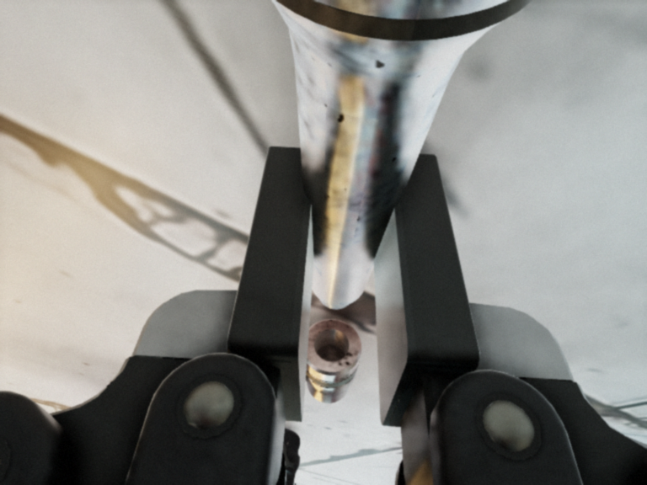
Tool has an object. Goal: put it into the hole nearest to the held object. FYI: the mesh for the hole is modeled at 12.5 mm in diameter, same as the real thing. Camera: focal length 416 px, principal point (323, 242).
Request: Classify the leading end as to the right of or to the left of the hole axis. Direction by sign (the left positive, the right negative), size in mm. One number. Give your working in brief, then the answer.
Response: Leading end at (335, 291), hole at (331, 344)
Gap along the axis ≈ 34.5 mm
Pushed straight in, it lands at (331, 341)
Its miss has a component of 0.5 px to the left
Scale that way ≈ 2.77 px/mm
Offset = 0.5 / 2.77 = 0.2 mm
Answer: 0.2
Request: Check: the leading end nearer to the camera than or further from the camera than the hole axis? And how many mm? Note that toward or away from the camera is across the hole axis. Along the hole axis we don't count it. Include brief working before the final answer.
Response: Leading end at (335, 291), hole at (331, 344)
Gap along the axis ≈ 34.5 mm
Pushed straight in, it lands at (331, 341)
Its miss has a component of 3.9 px further from the camera
Scale that way ≈ 2.58 px/mm
Offset = 3.9 / 2.58 = 1.5 mm
Answer: 1.5 mm further
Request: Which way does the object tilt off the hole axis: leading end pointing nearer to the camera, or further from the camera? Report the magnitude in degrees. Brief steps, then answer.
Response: Leading end at (335, 291)
50 mm back along its center line: (346, 223)
If it were straight, that would be at (347, 162)
The difference has a component of 52.8 px nearer to the camera
At about 3.65 px/mm, that's 52.8 / 3.65 = 14.5 mm
Its tail end leans asin(14.5 / 50) = 17° that way, so its leading end points further from the camera
Answer: 17° further
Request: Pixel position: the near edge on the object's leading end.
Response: (334, 309)
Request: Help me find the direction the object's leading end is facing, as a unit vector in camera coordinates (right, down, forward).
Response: [-0.01, 0.36, 0.93]
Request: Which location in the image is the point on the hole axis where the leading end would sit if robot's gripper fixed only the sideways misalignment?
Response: (336, 295)
